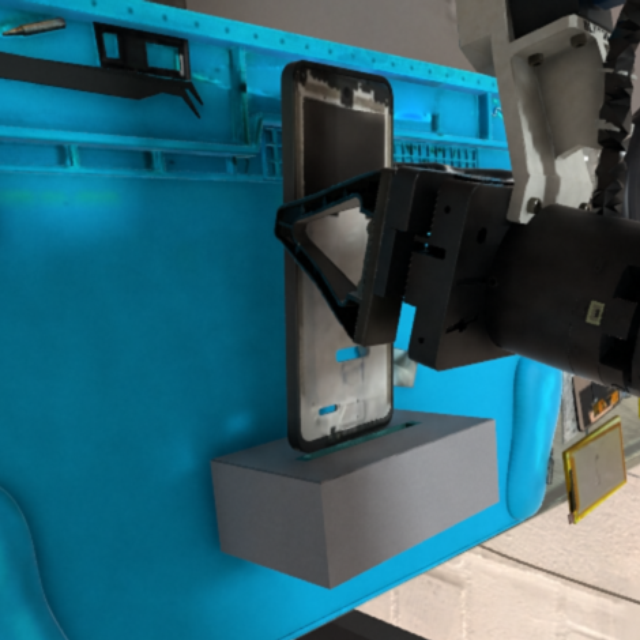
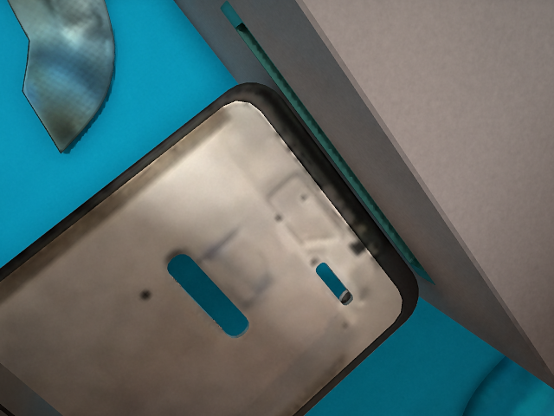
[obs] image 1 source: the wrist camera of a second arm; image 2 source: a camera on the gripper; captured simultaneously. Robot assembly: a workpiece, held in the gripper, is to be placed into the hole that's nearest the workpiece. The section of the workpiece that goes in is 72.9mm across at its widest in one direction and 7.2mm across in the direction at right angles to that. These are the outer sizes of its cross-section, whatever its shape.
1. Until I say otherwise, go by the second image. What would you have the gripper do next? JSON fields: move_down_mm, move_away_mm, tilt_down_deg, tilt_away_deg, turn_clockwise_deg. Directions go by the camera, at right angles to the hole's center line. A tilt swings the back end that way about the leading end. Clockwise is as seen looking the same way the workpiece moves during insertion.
{"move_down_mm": -6.6, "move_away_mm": -6.9, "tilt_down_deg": 0, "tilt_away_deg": 4, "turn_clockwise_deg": 5}
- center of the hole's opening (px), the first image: (363, 439)
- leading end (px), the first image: (344, 439)
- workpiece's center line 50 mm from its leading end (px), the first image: (342, 336)
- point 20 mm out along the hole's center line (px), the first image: (359, 399)
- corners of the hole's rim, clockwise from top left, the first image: (301, 456), (405, 422), (416, 424), (313, 458)
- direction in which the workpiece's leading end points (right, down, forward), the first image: [0.01, 0.98, 0.19]
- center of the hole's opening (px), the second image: (338, 160)
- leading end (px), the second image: (346, 189)
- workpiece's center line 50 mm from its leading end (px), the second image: (190, 328)
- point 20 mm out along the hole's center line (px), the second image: (273, 217)
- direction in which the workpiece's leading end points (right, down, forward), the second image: [0.75, -0.65, 0.14]
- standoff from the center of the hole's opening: 1.6 mm
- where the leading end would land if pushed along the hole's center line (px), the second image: (351, 185)
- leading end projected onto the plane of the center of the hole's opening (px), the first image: (344, 442)
